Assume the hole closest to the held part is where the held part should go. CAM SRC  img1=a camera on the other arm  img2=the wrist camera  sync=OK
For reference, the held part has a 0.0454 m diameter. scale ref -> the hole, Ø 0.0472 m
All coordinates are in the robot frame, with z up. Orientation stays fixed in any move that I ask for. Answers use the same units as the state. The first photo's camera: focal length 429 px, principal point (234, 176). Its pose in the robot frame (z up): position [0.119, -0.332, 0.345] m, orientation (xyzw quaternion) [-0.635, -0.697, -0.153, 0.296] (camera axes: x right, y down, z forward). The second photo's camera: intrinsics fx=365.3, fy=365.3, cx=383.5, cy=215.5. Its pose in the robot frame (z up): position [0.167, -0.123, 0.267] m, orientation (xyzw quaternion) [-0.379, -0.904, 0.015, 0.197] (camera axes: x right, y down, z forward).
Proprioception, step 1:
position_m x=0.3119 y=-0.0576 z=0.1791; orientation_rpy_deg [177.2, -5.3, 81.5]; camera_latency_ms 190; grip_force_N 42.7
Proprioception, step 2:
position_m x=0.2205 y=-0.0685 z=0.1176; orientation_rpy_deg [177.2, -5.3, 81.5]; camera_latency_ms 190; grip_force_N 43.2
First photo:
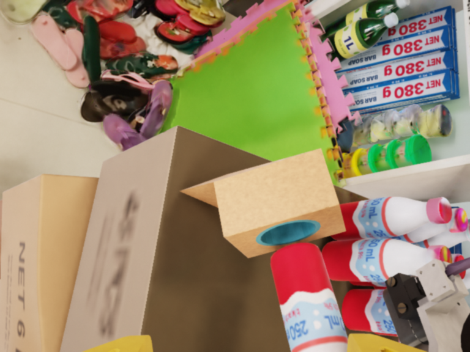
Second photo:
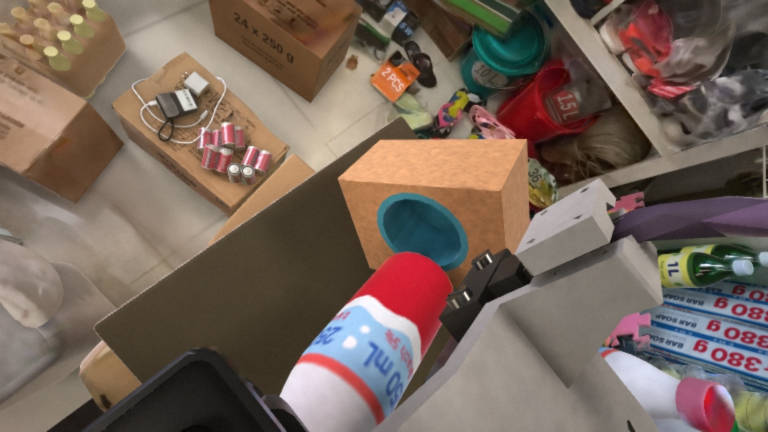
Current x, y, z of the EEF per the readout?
x=0.2205 y=-0.0685 z=0.1176
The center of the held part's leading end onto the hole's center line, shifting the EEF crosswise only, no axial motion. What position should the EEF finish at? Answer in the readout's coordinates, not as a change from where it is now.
x=0.2142 y=-0.0902 z=0.1354
